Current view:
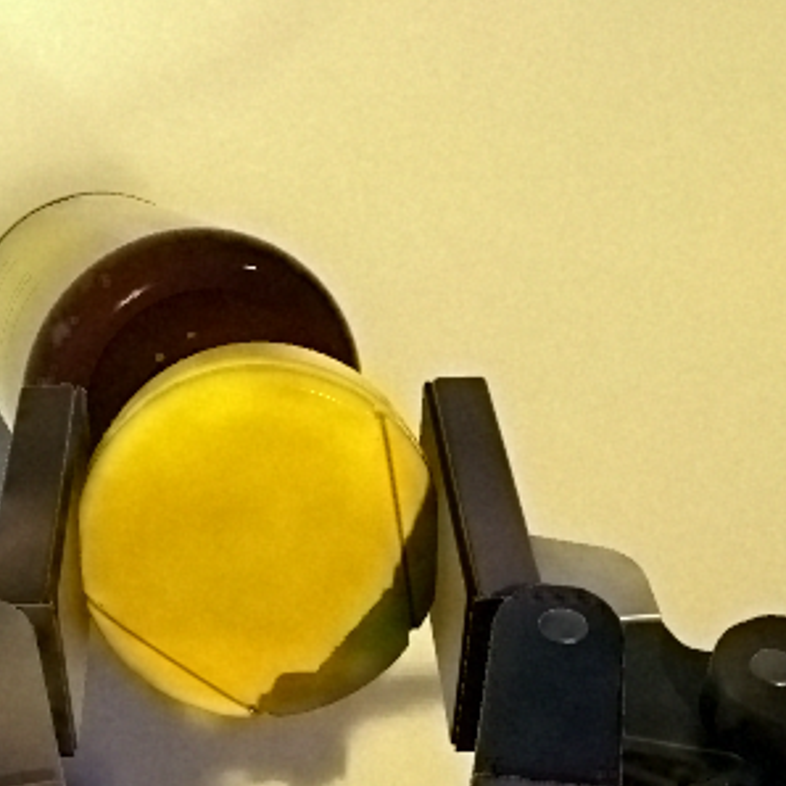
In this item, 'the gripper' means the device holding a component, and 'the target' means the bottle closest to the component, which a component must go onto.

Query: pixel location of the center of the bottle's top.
(250, 449)

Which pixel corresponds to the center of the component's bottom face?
(259, 509)

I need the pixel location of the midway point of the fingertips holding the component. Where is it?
(255, 449)

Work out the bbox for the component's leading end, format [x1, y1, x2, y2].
[90, 342, 427, 665]

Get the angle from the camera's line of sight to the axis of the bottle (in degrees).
22.5

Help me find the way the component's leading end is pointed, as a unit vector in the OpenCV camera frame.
[0.06, -0.28, 0.96]

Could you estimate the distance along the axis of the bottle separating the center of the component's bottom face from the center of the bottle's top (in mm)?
10.5

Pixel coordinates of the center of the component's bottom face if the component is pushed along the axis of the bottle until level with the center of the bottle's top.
(233, 485)

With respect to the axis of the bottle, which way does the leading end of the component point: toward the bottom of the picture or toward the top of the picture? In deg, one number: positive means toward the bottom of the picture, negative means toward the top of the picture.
-0.2

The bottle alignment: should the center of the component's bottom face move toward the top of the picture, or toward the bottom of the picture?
Up

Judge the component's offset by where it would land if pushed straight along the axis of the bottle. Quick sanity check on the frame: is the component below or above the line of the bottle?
Below

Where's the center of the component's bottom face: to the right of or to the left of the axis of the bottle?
Left

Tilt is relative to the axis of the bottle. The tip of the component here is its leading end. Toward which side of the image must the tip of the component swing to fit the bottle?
Left

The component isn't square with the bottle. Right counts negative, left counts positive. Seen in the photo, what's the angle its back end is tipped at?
17.4°

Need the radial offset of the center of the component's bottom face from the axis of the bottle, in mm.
4.9
